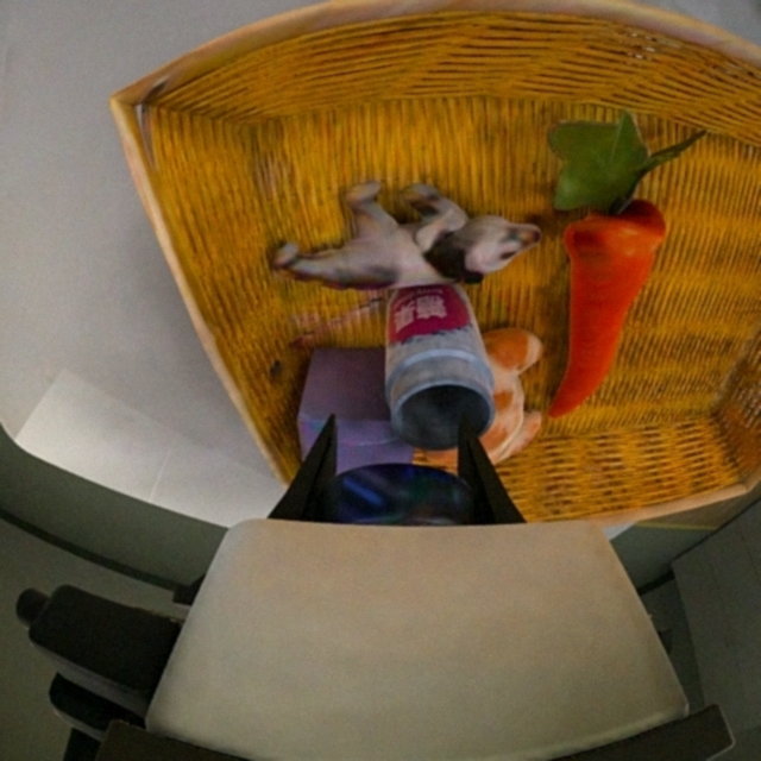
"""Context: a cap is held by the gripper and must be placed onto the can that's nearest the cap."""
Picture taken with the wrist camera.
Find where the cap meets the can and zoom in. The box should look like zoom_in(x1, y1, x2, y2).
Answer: zoom_in(240, 300, 570, 630)
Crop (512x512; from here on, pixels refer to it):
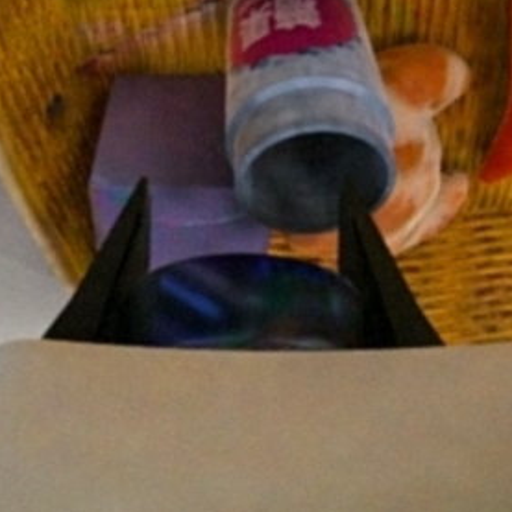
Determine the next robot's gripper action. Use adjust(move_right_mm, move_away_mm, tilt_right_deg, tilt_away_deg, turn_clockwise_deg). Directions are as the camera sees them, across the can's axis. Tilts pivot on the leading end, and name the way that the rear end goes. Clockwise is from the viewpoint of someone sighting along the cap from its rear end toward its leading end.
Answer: adjust(17.9, -1.5, 1, -4, 0)
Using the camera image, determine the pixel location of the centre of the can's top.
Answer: (316, 185)
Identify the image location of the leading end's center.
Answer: (243, 311)
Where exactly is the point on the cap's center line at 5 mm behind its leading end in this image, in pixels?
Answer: (243, 332)
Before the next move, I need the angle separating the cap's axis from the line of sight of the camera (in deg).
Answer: 64
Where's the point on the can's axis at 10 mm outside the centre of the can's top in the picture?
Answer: (320, 217)
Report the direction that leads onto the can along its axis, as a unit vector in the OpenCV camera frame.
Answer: [0.02, -0.67, 0.74]
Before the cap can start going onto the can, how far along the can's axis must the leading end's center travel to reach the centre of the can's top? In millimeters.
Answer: 33.0 mm
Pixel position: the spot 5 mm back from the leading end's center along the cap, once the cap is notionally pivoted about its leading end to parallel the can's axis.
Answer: (244, 331)
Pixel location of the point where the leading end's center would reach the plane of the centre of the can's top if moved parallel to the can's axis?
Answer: (243, 194)
